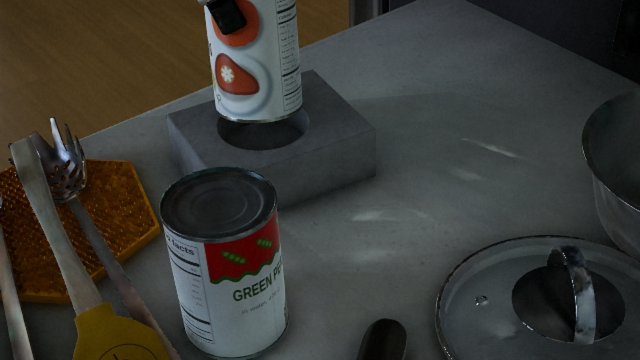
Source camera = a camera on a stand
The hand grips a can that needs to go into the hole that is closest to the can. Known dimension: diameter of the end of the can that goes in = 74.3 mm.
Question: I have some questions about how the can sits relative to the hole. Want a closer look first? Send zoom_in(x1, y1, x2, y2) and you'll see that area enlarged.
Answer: zoom_in(120, 0, 380, 260)
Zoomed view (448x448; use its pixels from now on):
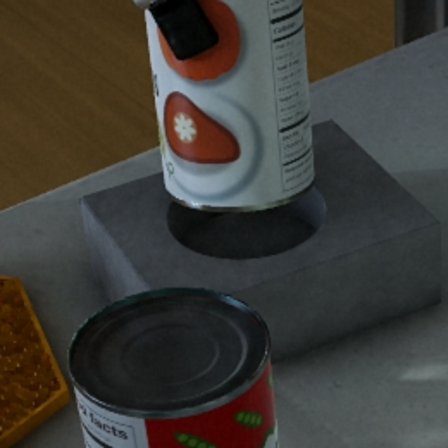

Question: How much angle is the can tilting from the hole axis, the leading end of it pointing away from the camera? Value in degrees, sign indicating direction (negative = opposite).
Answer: -11

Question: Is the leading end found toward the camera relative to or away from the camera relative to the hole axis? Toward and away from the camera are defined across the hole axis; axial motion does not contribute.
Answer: away

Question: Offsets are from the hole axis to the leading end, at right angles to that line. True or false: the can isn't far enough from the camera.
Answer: False

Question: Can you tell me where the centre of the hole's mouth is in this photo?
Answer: (246, 212)

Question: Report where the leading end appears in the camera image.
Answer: (240, 184)

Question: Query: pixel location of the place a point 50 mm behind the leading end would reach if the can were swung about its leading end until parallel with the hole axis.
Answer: (231, 95)

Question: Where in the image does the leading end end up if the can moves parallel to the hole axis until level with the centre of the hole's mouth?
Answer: (242, 202)
